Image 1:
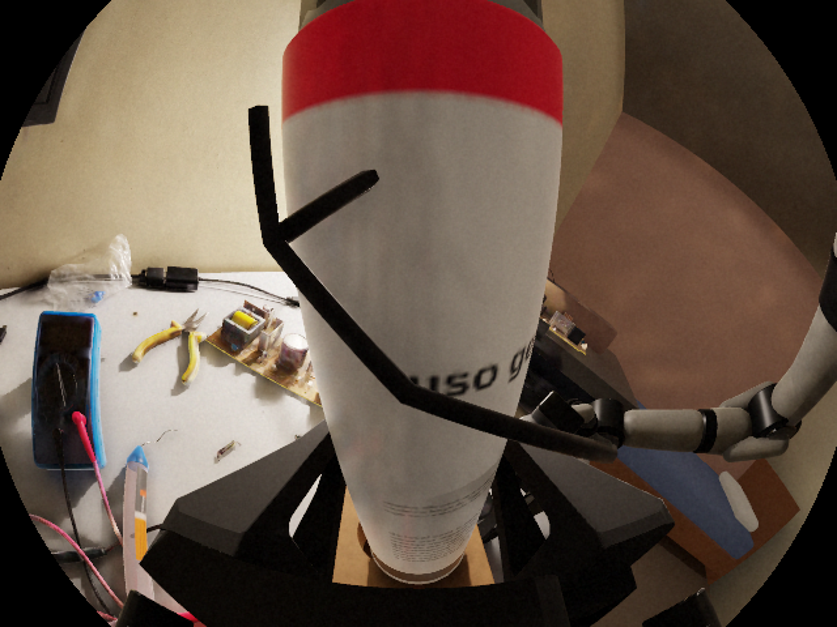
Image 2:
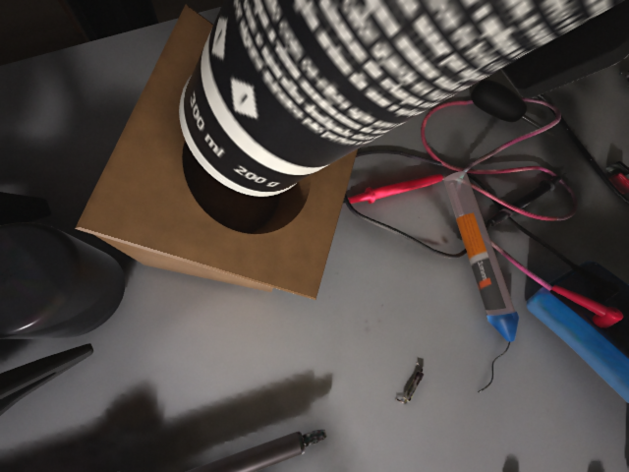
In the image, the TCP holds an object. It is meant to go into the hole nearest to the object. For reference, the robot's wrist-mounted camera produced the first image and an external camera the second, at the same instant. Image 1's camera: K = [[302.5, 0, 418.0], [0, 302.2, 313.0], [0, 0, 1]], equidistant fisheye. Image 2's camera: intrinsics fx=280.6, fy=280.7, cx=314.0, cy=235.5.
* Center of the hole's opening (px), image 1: (403, 530)
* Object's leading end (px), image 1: (417, 542)
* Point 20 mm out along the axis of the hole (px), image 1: (403, 513)
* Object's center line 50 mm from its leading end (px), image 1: (418, 506)
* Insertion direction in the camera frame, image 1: [-0.03, 0.95, 0.31]
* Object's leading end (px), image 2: (251, 132)
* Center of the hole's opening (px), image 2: (254, 167)
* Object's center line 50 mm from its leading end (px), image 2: (333, 45)
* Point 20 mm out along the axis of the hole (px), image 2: (275, 154)
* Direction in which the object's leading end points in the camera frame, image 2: [-0.60, 0.16, 0.78]
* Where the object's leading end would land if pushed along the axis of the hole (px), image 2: (247, 135)
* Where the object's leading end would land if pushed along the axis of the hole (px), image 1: (417, 545)
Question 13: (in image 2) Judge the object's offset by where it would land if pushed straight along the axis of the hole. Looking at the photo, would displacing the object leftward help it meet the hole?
No
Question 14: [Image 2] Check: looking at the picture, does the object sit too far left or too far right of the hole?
Too far left
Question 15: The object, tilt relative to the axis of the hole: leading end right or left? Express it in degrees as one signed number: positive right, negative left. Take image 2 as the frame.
-5
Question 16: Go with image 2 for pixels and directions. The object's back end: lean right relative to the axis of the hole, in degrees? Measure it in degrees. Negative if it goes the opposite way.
5
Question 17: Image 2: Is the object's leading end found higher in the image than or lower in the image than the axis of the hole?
Higher
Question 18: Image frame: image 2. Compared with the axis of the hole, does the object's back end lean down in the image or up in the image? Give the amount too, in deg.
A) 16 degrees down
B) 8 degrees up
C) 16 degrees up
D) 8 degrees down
B
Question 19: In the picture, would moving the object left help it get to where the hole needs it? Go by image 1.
Yes
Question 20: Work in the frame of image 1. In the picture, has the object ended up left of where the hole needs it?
No
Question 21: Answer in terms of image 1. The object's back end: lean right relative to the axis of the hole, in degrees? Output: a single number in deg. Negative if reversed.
-1
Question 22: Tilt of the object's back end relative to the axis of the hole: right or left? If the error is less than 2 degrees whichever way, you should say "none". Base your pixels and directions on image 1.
none
